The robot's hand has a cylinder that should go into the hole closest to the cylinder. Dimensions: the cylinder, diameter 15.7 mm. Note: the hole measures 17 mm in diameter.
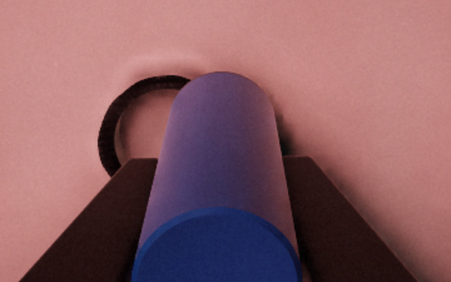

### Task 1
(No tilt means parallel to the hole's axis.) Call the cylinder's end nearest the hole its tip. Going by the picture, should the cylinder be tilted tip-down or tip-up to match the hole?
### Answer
tip-down
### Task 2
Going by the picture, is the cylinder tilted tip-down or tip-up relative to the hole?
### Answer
tip-up
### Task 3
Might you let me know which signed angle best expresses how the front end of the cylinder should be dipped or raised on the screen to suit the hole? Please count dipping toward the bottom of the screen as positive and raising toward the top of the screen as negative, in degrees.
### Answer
+7.0°
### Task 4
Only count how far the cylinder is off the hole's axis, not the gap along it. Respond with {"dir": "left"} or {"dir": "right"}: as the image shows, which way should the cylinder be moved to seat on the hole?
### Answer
{"dir": "left"}
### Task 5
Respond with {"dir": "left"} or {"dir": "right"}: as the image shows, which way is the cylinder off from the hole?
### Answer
{"dir": "right"}
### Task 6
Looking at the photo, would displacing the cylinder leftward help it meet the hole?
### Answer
Yes
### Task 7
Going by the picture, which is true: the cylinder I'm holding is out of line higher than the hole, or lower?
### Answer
higher
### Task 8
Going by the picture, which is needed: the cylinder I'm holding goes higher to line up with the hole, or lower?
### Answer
lower
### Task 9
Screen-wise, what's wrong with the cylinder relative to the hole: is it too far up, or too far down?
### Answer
It's too far up on the screen.
